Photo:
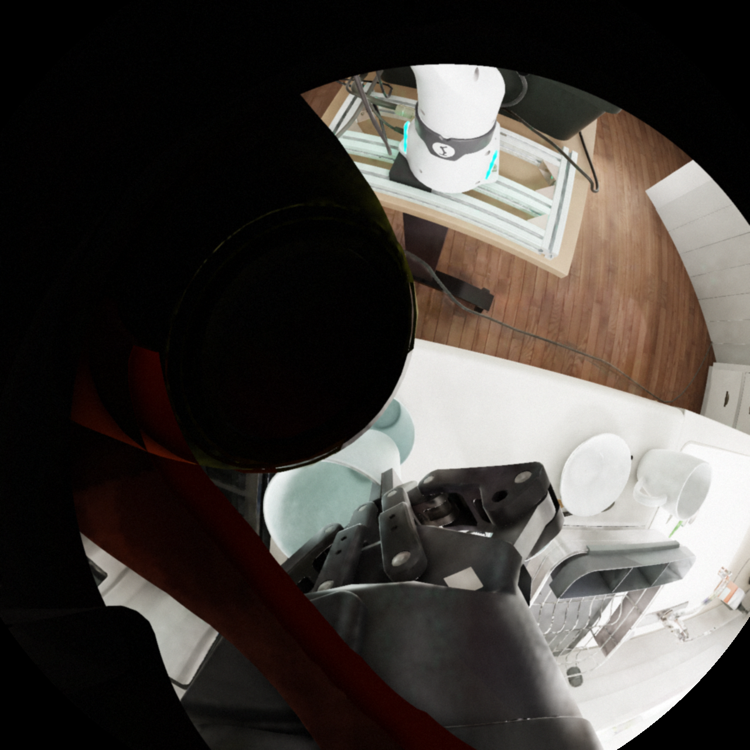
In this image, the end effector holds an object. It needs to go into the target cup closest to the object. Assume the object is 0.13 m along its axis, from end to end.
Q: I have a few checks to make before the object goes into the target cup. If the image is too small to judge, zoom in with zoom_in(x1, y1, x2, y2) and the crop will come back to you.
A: zoom_in(280, 370, 480, 570)
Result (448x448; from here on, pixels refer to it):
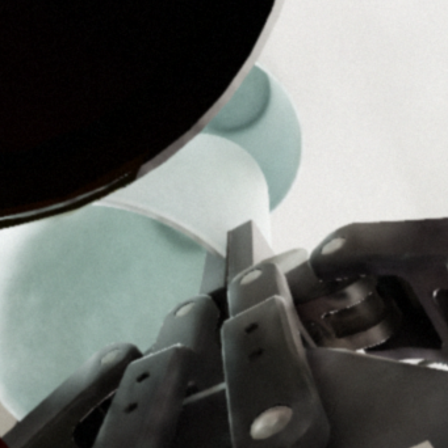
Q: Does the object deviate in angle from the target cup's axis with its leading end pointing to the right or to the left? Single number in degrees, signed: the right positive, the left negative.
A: 5
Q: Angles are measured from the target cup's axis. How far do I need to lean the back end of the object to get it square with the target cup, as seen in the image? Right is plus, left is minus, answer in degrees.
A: 5°
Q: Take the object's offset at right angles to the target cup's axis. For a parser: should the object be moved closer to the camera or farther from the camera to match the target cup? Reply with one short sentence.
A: It should be moved closer to the camera.
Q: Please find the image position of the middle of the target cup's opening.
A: [203, 145]
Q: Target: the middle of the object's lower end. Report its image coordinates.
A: [204, 194]
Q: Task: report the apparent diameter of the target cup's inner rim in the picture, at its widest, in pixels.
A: 193 px
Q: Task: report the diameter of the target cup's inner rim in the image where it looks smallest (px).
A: 182 px
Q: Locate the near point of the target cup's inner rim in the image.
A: [236, 55]
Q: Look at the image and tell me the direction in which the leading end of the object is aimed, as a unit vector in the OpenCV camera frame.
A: [0.18, -0.08, 0.98]
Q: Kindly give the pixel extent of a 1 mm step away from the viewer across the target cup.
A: 2.2
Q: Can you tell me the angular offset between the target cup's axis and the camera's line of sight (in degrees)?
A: 17°
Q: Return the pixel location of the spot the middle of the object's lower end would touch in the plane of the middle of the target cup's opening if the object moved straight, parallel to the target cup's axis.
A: [206, 188]
